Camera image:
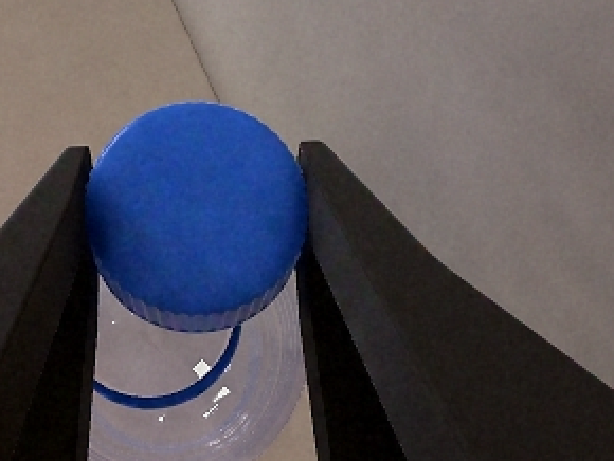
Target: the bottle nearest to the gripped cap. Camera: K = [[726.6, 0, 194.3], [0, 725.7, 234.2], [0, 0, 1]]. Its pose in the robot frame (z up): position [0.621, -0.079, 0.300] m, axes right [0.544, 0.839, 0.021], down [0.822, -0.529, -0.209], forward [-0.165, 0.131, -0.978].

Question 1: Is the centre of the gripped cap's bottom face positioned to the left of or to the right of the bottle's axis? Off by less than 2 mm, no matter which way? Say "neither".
Right
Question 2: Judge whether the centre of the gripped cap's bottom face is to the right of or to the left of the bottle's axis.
Right
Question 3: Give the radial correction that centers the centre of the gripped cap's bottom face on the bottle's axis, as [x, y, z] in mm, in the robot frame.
[5.0, -11.4, 0.0]
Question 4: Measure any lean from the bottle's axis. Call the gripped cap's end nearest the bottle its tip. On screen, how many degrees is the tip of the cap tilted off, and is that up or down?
3°, down
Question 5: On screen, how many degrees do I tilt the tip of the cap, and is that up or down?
3°, up
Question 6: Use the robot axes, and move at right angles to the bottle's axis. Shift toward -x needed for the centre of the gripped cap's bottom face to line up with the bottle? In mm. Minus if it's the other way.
-5.0
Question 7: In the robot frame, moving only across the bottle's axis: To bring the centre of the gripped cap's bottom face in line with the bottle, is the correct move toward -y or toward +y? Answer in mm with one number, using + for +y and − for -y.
-11.4
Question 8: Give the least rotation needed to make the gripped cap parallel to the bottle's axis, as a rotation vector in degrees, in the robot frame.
[1, 3, 0]
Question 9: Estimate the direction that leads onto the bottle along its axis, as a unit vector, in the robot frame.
[0.00, 0.00, -1.00]
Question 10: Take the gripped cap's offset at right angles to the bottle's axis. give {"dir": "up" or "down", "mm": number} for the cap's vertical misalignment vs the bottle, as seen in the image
{"dir": "up", "mm": 10.4}
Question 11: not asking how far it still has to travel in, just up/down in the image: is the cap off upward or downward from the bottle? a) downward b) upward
b
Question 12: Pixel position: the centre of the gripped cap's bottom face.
(195, 229)
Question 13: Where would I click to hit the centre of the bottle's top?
(148, 307)
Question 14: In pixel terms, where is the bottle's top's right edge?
(235, 307)
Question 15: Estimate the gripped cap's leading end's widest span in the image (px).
209
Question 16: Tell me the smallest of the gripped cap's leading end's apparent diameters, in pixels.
199
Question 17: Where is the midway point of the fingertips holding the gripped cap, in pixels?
(194, 175)
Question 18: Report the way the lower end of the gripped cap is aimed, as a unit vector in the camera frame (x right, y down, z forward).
[-0.01, 0.27, 0.96]
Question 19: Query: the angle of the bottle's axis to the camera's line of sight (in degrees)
7
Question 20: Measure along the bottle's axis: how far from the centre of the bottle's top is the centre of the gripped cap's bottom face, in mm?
Hard to tell when looking along the axis: roughly 0 to 9 mm. A look from the side would settle it.
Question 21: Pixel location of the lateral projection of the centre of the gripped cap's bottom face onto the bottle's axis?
(146, 302)
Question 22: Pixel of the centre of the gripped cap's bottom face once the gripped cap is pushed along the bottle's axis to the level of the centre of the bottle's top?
(194, 238)
